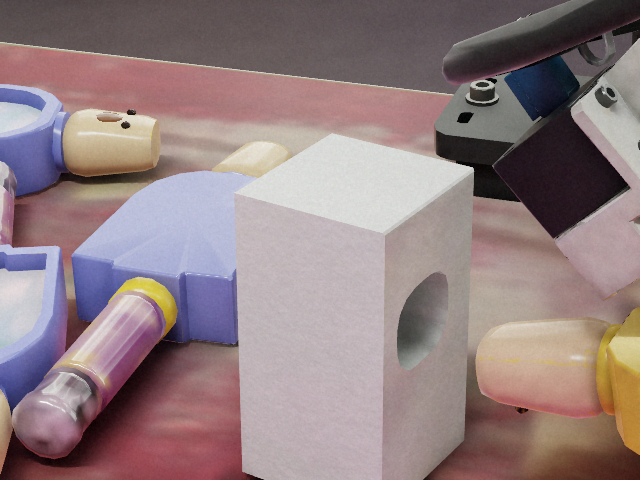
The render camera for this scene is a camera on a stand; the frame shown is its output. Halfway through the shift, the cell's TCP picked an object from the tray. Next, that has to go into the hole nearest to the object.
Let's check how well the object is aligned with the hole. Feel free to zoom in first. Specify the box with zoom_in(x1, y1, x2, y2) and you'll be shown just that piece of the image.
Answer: zoom_in(270, 110, 640, 480)
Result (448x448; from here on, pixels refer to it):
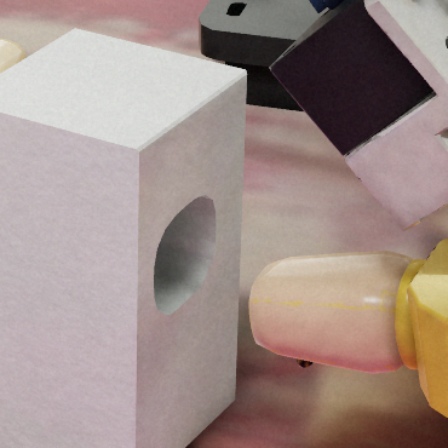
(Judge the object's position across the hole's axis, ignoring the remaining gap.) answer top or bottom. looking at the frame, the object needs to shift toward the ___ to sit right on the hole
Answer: top
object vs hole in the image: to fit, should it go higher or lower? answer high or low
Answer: high
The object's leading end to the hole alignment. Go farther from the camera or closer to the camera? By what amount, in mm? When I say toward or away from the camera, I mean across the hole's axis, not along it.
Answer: closer, 9 mm
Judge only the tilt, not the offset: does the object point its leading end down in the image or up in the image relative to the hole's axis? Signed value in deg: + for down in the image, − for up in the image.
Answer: 12
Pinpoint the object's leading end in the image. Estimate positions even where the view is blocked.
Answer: [262, 304]
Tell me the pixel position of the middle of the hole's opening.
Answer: [185, 254]
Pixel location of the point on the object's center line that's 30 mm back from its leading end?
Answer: [388, 312]
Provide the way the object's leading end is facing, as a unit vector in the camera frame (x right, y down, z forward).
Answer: [-0.87, -0.03, 0.49]
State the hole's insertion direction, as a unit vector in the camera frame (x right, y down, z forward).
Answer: [-0.84, -0.24, 0.49]
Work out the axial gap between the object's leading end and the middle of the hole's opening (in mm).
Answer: 18 mm
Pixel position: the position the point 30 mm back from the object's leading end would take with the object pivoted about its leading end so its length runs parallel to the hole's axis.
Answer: [384, 341]
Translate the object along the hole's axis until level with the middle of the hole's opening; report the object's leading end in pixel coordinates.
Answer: [194, 283]
